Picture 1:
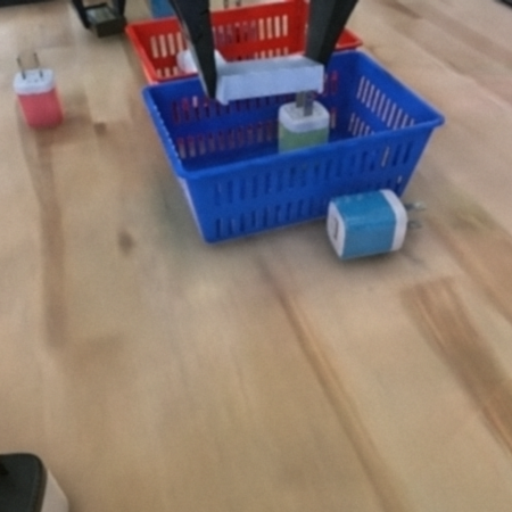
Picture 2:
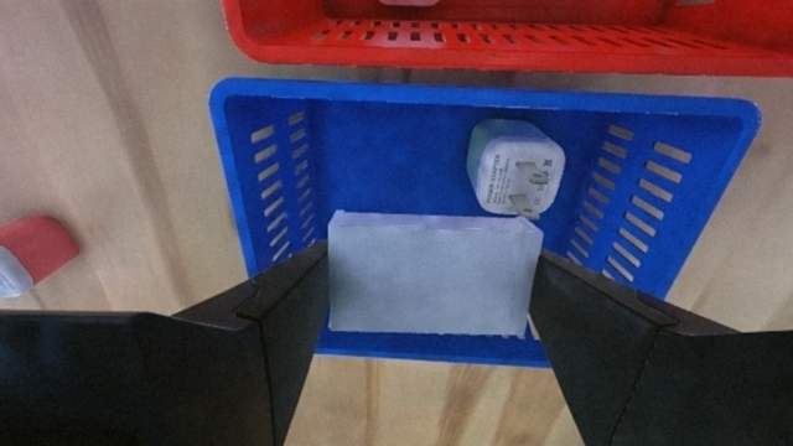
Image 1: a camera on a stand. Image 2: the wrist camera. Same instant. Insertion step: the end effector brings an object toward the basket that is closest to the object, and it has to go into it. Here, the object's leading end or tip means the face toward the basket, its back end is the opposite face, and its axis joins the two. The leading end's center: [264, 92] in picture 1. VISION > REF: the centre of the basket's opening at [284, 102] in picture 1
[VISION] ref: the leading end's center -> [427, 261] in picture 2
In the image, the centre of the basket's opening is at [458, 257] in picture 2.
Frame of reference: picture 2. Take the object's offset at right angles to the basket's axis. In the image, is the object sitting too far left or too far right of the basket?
Left
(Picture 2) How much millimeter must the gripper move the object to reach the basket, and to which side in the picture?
10 mm to the right
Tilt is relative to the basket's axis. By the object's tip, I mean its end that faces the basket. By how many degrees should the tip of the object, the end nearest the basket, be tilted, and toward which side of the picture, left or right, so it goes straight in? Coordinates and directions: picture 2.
6° to the right
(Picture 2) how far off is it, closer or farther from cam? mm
closer, 5 mm
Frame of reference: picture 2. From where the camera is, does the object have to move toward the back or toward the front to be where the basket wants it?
back
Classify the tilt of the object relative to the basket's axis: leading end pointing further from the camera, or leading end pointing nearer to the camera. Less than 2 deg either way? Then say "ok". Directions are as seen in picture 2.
further
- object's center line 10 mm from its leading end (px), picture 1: [264, 73]
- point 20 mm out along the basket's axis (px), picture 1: [284, 68]
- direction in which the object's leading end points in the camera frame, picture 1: [0.04, 0.84, 0.54]
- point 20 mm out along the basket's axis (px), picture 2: [465, 296]
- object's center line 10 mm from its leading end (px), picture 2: [430, 276]
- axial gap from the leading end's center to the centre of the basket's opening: 7 mm
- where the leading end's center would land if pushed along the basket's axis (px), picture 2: [426, 249]
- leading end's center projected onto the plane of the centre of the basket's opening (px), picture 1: [264, 103]
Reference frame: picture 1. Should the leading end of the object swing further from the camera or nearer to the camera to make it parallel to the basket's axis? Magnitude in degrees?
further, 12 deg
